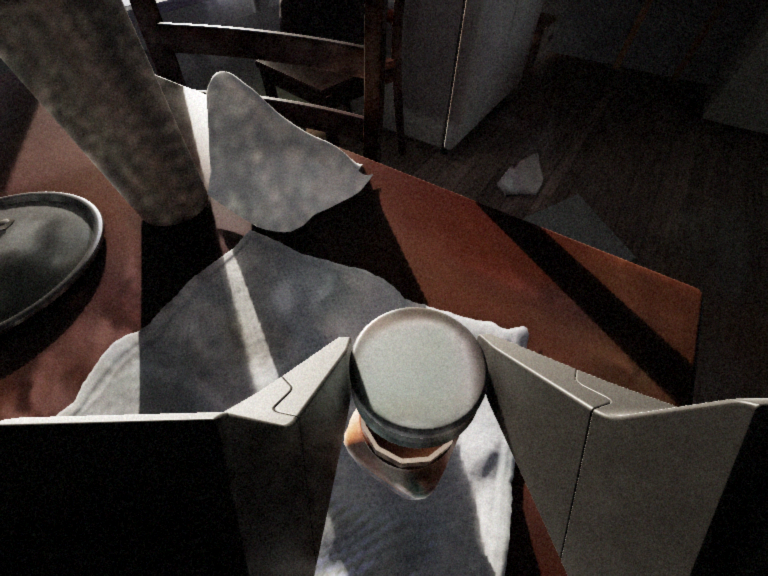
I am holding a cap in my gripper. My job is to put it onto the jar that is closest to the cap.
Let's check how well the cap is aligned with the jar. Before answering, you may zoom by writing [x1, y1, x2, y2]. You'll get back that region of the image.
[310, 230, 580, 500]
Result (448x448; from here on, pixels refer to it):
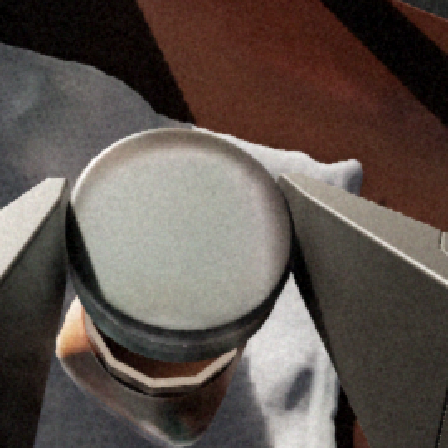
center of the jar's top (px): (165, 294)
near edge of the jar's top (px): (146, 385)
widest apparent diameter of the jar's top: 172 px
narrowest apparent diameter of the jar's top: 161 px
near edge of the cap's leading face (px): (151, 359)
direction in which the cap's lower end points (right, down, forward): [-0.01, 0.65, 0.76]
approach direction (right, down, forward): [0.00, 0.59, 0.80]
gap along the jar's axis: 14.8 mm
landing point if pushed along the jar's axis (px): (169, 273)
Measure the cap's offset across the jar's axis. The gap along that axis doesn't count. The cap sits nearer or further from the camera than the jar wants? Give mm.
Further, 4.6 mm.
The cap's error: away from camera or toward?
Away from the camera.
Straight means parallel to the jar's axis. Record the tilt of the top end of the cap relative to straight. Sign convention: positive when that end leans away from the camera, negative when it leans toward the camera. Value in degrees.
4.1°
